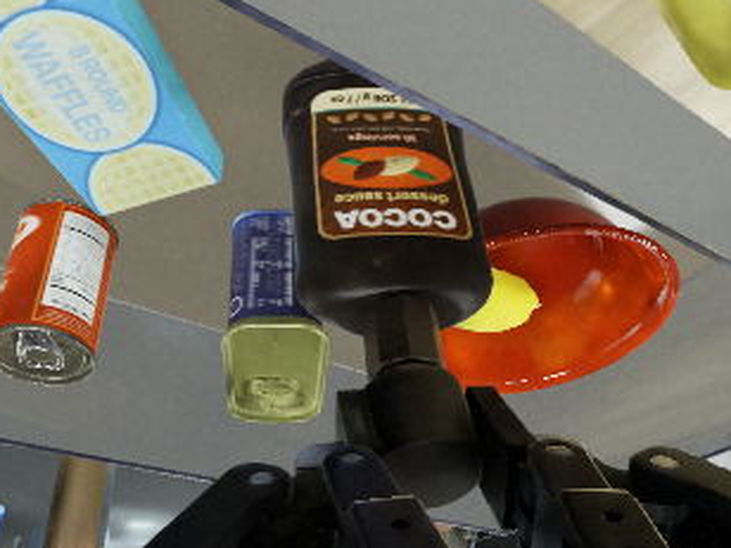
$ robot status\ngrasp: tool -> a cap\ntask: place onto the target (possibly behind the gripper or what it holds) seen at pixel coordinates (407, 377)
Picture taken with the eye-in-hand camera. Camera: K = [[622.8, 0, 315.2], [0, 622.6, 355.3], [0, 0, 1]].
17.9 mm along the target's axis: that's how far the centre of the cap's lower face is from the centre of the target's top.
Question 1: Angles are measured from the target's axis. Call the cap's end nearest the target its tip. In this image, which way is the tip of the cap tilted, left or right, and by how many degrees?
Left, 3 degrees

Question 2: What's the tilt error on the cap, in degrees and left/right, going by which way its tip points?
3° left

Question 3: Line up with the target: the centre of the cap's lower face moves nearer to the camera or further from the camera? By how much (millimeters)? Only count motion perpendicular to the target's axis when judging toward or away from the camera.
further, 16.6 mm

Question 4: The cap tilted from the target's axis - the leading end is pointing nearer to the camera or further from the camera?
further

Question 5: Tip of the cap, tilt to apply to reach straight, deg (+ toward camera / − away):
14°

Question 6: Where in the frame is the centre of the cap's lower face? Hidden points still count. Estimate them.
(409, 402)

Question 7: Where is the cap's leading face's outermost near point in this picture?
(403, 363)

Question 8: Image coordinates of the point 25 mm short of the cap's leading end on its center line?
(424, 475)

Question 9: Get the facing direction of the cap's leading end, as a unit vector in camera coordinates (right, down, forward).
[-0.04, -0.68, 0.73]

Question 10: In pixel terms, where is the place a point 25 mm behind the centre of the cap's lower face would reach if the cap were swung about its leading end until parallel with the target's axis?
(420, 487)

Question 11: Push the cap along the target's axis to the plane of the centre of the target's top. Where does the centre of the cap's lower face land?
(402, 349)

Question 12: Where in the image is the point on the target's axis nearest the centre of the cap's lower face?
(413, 427)
